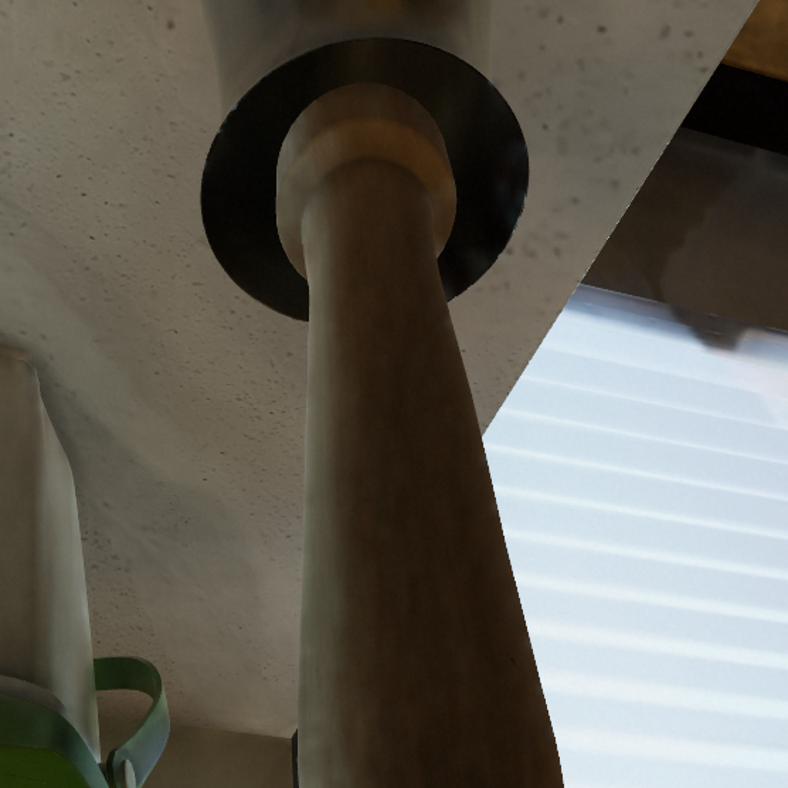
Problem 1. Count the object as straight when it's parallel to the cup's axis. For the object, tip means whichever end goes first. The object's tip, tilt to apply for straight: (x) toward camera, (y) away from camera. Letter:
x
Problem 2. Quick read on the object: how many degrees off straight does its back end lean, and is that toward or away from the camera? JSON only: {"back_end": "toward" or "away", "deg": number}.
{"back_end": "toward", "deg": 14}
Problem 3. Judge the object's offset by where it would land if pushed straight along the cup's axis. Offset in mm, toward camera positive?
15 mm
